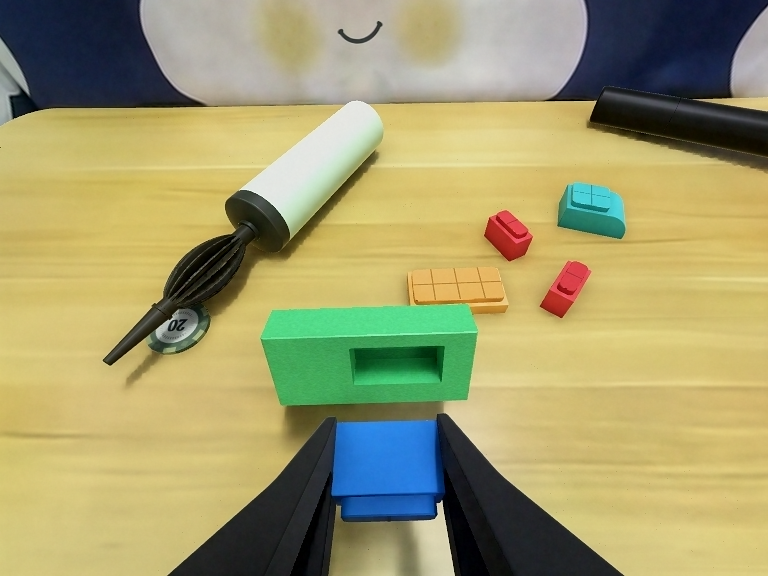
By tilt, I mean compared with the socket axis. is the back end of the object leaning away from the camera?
yes
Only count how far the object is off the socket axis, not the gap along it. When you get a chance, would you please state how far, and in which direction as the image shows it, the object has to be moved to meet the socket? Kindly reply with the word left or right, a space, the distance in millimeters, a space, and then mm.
right 4.5 mm
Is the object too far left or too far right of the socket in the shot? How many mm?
Left, 4.5 mm
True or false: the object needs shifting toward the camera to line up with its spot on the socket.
False
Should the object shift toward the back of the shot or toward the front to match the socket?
Toward the back
